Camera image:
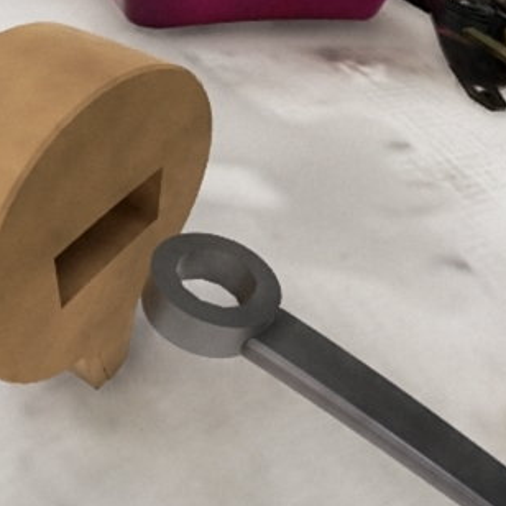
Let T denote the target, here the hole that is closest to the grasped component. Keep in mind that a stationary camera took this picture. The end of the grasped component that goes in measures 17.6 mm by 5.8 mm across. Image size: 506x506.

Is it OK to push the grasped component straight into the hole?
No. Swing the grasped component's back end 3 degrees towards the camera, pivoting on its leading end. Turn it 13 degrees counterclockwise, as seen from its back end. Shift the grasped component 3 mm away from the camera. Then push it straight in.
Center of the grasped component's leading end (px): (156, 258)
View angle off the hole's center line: 64 degrees
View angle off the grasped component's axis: 72 degrees
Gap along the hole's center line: 9 mm
